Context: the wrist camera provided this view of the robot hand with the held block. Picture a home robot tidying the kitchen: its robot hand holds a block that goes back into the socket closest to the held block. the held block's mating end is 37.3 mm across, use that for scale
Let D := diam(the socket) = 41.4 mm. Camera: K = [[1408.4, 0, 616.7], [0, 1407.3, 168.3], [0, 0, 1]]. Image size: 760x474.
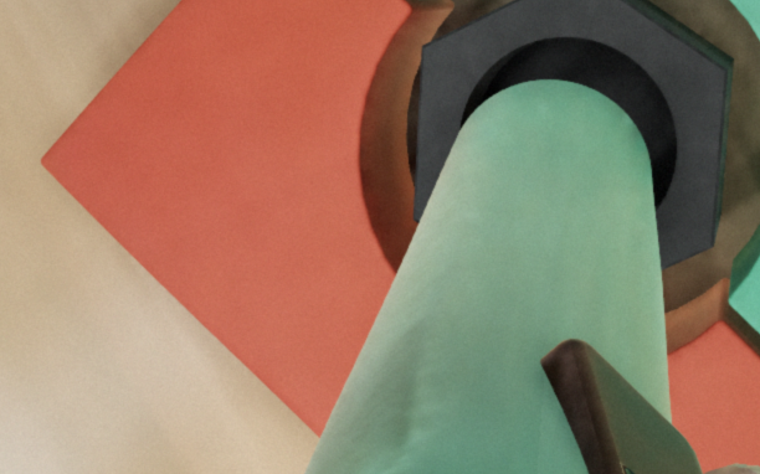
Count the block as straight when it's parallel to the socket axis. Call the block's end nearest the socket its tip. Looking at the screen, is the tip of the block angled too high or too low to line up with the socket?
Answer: Too high

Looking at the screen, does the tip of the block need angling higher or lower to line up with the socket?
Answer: Lower

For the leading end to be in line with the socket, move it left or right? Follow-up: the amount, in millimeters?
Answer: 2 mm right

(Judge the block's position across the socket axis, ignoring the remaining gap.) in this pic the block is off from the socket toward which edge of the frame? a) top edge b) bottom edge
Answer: b

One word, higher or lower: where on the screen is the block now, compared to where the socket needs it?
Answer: lower

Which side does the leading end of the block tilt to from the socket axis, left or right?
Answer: Left

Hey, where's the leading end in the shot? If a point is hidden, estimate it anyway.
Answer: (550, 175)

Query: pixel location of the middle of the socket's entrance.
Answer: (567, 146)

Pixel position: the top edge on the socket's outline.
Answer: (566, 36)

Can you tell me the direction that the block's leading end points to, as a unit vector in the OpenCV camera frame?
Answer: [0.00, -0.28, 0.96]

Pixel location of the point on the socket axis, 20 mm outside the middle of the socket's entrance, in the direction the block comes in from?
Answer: (550, 160)

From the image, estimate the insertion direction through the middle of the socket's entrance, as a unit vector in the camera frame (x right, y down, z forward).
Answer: [0.11, -0.13, 0.98]

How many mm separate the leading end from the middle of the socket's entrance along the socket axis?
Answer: Unclear when looking along the axis: roughly 0 to 16 mm. A look from the side would settle it.

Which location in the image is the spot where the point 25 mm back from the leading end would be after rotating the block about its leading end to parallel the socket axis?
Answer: (527, 196)

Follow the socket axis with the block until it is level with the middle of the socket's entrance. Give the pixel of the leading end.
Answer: (555, 171)
